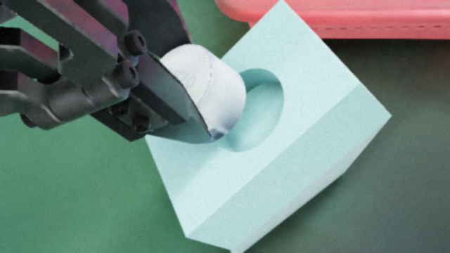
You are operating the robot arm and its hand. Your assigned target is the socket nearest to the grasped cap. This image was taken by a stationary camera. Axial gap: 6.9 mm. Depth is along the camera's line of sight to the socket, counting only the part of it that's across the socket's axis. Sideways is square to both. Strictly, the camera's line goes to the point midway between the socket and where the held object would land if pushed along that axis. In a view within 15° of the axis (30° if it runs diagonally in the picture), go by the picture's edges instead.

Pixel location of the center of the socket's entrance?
x=244, y=109
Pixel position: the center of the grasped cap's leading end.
x=211, y=105
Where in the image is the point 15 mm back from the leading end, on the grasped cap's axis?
x=187, y=89
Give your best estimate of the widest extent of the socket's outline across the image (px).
90 px
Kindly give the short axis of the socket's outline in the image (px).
66 px
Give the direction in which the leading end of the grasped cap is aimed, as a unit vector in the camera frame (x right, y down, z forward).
[0.56, 0.36, 0.75]
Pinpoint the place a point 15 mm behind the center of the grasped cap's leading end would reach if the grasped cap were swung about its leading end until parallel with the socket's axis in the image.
x=185, y=89
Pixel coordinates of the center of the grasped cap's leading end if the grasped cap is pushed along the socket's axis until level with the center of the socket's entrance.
x=222, y=112
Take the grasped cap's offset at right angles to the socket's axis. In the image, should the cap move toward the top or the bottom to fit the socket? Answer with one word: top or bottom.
top
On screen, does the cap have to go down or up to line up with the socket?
Up
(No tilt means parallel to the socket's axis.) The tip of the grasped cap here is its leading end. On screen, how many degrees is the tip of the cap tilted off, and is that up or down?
2°, down
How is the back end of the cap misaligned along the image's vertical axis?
Tilted up
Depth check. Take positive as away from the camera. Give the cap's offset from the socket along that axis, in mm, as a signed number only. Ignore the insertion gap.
+10
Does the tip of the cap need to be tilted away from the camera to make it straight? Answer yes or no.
no
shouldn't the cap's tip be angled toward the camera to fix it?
yes
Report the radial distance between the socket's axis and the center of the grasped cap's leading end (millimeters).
11 mm
